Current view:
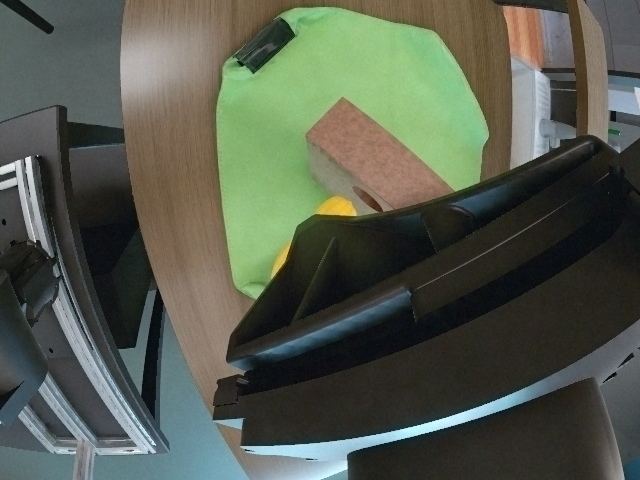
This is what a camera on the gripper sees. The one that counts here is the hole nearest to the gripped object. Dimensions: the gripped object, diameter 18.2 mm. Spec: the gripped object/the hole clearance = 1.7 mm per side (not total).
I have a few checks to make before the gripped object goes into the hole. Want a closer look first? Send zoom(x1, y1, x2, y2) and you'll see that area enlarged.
zoom(310, 140, 410, 240)
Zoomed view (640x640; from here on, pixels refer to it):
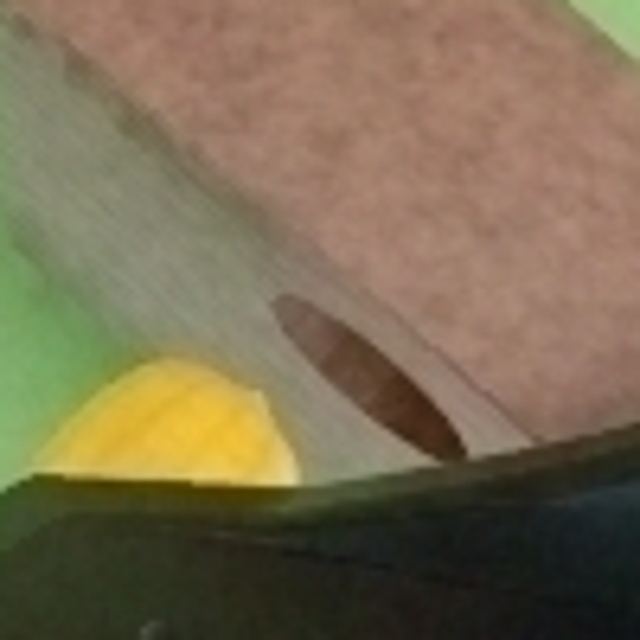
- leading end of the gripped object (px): x=259, y=391
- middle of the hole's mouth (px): x=367, y=380
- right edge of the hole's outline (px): x=465, y=466
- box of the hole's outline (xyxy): [269, 294, 467, 466]
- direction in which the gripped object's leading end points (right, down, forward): [0.69, -0.72, -0.06]
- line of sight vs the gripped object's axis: 83°
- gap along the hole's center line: 9.0 mm
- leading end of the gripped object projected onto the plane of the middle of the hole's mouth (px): x=334, y=305
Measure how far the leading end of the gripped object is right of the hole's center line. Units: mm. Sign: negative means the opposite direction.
-6.0
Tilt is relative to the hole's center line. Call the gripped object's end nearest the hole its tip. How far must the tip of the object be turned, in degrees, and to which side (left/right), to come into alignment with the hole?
3 degrees, left
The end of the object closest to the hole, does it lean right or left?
It leans right.
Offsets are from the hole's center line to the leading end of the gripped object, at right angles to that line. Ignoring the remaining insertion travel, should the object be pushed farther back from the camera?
Yes.
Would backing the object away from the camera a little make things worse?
No
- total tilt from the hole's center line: 5°
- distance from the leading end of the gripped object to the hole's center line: 13.4 mm
